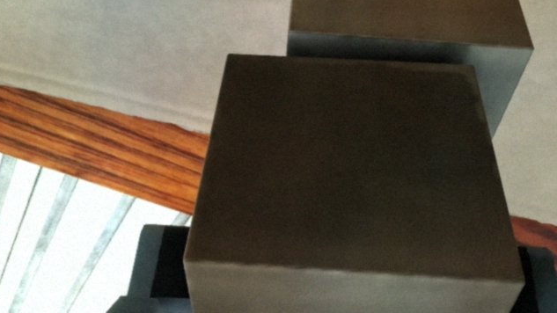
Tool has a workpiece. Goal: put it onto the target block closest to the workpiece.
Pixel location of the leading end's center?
(339, 149)

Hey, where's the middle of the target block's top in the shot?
(388, 125)

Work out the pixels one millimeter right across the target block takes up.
3.7

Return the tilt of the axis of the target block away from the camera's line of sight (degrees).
47°

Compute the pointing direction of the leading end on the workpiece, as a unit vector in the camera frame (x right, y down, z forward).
[0.08, -0.71, 0.70]

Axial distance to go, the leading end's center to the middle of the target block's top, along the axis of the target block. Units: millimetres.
6.6 mm

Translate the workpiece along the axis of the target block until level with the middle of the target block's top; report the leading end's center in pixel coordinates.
(339, 131)

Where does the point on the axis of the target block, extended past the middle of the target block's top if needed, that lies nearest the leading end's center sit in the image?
(389, 143)

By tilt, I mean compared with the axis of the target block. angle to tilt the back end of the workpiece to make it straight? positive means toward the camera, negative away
-4°

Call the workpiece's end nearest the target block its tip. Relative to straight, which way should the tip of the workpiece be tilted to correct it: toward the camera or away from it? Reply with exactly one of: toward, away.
toward

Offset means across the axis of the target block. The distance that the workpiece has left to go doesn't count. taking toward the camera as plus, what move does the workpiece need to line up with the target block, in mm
+1.7 mm

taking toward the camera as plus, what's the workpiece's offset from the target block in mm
-1.7 mm

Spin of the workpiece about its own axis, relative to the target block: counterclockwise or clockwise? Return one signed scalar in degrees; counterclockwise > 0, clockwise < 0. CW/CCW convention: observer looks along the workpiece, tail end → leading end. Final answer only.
2

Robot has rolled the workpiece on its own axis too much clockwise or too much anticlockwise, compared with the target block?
anticlockwise
